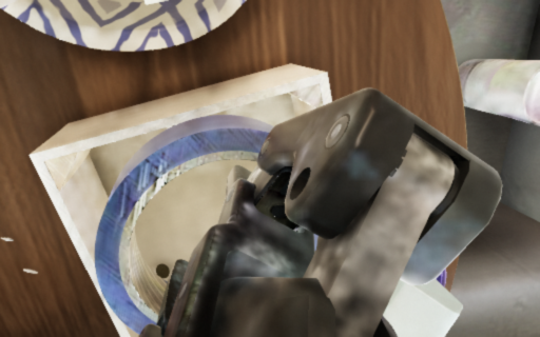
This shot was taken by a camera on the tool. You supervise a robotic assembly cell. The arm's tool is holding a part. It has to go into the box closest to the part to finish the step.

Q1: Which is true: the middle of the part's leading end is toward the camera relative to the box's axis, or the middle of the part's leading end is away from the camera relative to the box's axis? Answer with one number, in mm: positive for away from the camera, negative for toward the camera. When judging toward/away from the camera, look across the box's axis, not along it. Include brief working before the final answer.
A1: Leading end at (224, 223), box at (225, 237)
Gap along the axis ≈ 14.3 mm
Pushed straight in, it lands at (221, 210)
Its miss has a component of 27.9 px toward the camera
Scale that way ≈ 1.82 px/mm
Offset = 27.9 / 1.82 = 15.3 mm
=> -15.3
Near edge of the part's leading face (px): (199, 117)
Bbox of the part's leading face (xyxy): [105, 114, 325, 313]
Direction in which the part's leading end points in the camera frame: [-0.24, -0.32, 0.92]
